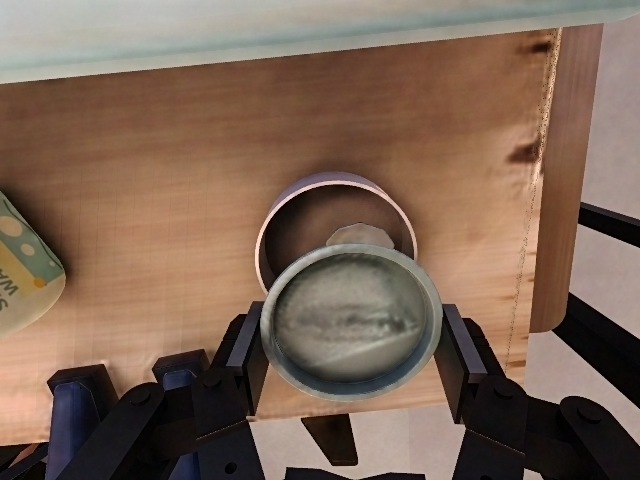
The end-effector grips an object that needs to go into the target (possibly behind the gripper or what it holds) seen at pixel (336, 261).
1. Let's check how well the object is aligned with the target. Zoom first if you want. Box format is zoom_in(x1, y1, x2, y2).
zoom_in(150, 130, 500, 480)
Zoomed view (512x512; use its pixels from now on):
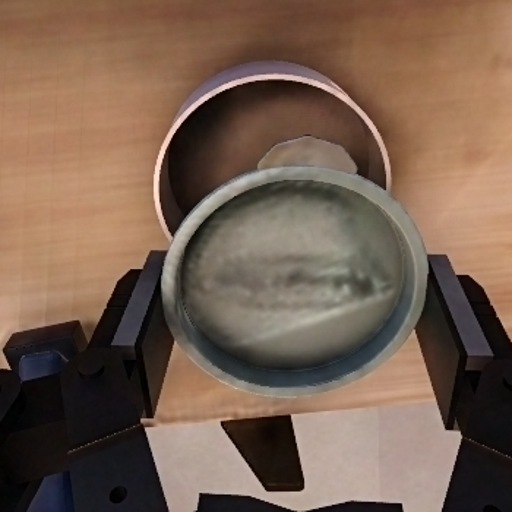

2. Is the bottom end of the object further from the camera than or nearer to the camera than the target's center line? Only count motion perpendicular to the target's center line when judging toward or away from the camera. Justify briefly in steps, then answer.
Leading end at (291, 273), target at (272, 192)
Gap along the axis ≈ 7.8 mm
Pushed straight in, it lands at (289, 258)
Its miss has a component of 67.7 px further from the camera
Scale that way ≈ 3.37 px/mm
Offset = 67.7 / 3.37 = 20.1 mm
=> further

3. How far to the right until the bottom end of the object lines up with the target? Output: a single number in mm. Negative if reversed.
-1.3

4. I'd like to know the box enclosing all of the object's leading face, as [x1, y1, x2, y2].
[183, 171, 400, 361]

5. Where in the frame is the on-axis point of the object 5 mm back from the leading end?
(294, 284)

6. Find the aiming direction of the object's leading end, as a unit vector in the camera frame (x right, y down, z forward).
[-0.04, -0.34, 0.94]

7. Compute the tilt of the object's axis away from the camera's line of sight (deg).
33 degrees
